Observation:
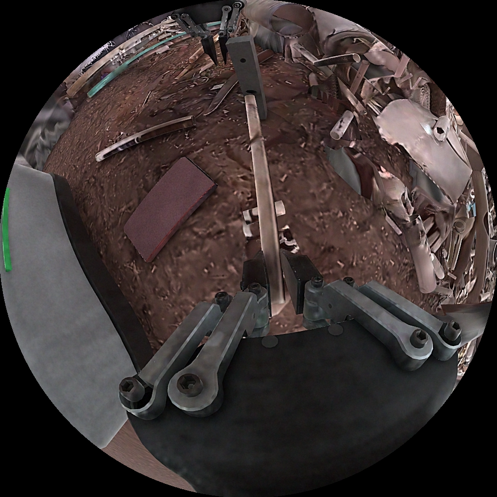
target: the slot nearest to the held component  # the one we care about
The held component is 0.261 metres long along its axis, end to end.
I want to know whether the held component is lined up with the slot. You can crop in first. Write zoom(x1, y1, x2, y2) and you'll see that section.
zoom(200, 40, 300, 140)
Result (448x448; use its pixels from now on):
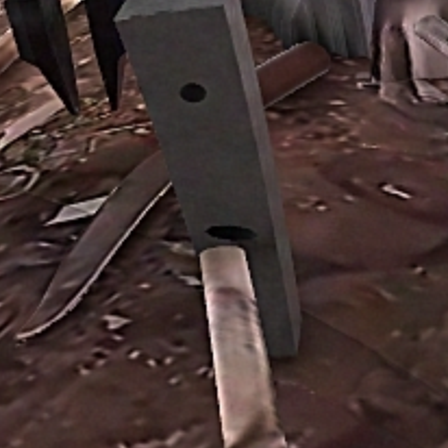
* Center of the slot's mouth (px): (231, 233)
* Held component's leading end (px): (221, 251)
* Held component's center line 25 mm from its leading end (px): (227, 285)
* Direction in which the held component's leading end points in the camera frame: [-0.07, -0.97, 0.22]
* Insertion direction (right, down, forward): [0.13, -0.99, -0.02]
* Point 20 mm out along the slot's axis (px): (223, 268)
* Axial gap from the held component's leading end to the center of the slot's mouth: 11 mm
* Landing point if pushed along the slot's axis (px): (225, 232)
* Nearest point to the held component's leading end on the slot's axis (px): (227, 252)
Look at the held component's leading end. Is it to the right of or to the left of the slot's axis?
Left
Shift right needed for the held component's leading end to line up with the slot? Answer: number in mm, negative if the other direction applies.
+2
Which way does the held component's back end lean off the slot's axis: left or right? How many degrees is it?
9° right
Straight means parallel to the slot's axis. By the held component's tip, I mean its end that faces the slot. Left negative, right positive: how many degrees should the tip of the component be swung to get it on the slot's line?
9°
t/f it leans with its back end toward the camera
true
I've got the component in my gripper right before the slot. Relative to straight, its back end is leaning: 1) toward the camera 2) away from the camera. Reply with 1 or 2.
1
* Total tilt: 18°
